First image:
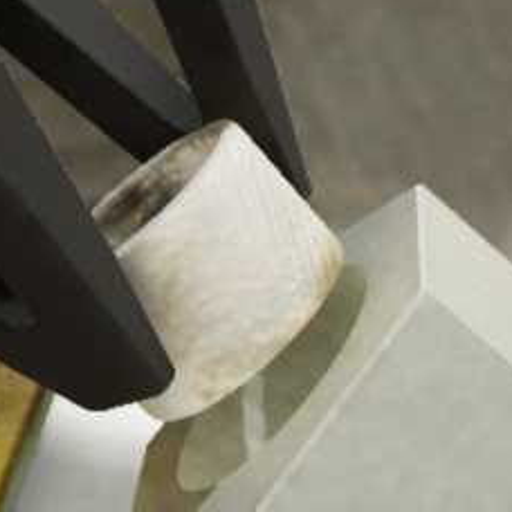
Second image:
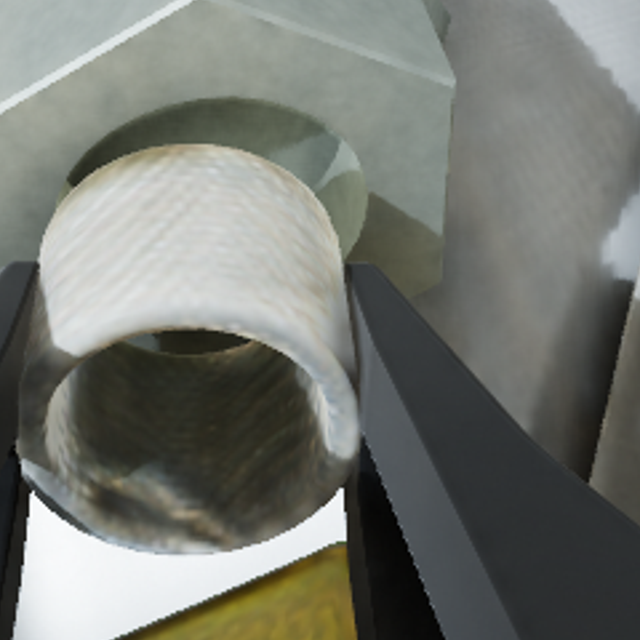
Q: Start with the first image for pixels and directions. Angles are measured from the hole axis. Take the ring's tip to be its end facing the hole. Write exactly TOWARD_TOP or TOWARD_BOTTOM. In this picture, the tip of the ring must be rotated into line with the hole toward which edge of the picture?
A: TOWARD_TOP
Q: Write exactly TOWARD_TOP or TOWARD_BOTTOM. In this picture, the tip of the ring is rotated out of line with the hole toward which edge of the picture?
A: TOWARD_BOTTOM
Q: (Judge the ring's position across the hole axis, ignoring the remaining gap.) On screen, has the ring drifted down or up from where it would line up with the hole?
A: Up
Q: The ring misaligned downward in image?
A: No
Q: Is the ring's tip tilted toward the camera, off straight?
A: No.
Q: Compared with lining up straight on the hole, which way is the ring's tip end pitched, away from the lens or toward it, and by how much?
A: Away from the lens, 2°
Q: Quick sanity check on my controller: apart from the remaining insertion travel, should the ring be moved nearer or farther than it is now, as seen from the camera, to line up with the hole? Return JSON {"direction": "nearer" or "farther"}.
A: {"direction": "nearer"}
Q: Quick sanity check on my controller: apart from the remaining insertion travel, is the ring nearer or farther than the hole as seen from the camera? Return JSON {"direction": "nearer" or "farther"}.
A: {"direction": "farther"}
